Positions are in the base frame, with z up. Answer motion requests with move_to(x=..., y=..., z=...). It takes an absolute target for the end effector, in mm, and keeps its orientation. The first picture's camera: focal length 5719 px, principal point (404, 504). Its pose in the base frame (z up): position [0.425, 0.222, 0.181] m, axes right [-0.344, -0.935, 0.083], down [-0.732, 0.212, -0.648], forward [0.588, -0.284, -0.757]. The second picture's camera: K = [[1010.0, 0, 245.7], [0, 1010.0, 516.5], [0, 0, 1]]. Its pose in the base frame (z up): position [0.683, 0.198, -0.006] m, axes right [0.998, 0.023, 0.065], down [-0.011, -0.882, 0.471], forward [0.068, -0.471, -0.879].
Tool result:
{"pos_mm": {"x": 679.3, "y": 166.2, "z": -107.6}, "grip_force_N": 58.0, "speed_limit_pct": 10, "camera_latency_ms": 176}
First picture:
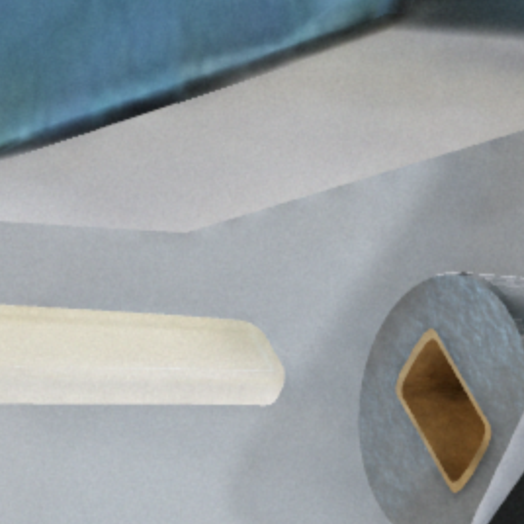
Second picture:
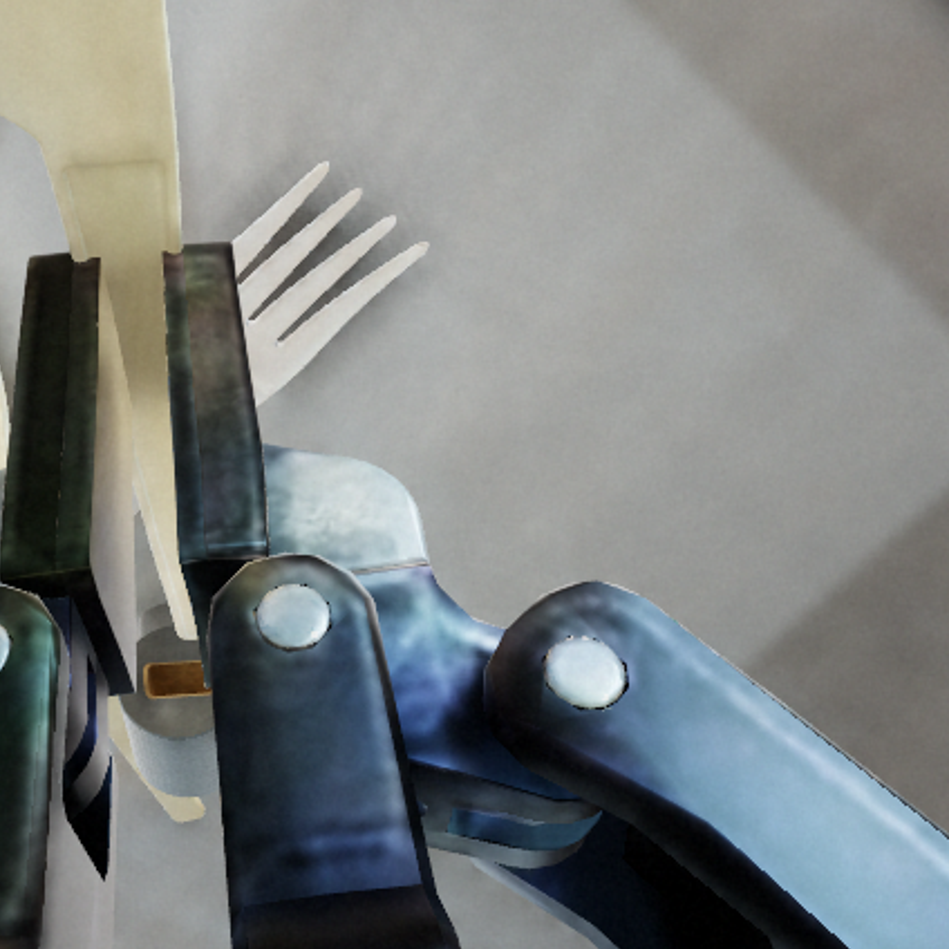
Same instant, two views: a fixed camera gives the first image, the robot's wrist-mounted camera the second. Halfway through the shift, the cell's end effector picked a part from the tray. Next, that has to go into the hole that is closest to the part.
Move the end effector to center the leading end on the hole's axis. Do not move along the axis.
move_to(x=675.3, y=165.8, z=-107.4)
